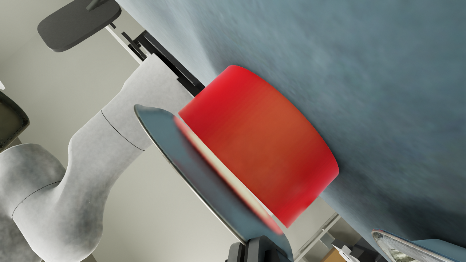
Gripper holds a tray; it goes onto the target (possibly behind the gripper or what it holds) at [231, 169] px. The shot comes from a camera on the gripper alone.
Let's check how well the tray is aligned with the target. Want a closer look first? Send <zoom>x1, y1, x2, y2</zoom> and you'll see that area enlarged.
<zoom>150, 52, 360, 262</zoom>
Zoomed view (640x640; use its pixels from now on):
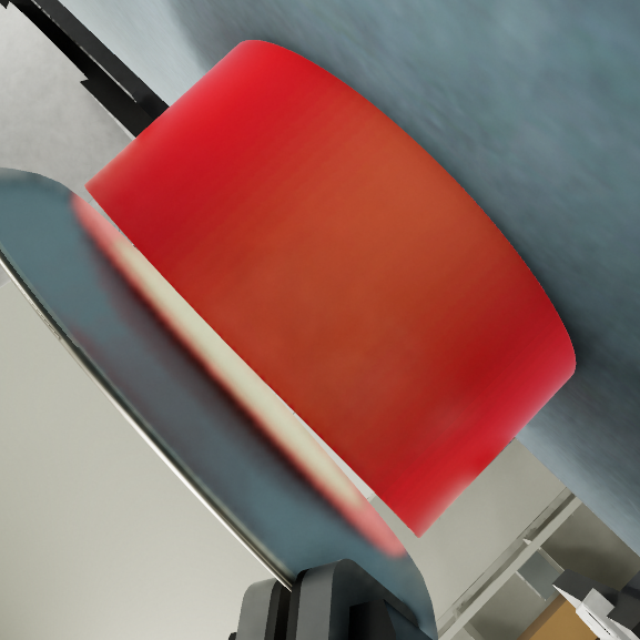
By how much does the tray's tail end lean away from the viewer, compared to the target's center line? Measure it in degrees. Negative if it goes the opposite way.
0.9
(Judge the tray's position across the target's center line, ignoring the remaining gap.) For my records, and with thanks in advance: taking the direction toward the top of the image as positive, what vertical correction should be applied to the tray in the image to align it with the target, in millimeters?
+1 mm
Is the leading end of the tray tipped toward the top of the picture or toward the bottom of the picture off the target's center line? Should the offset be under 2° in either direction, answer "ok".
ok
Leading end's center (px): (240, 369)
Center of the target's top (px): (246, 356)
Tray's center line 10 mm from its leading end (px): (205, 402)
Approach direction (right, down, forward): [0.72, -0.69, 0.08]
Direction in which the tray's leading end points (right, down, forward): [0.73, -0.68, 0.06]
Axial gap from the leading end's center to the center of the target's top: 3 mm
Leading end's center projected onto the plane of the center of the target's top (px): (249, 360)
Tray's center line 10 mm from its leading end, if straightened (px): (206, 403)
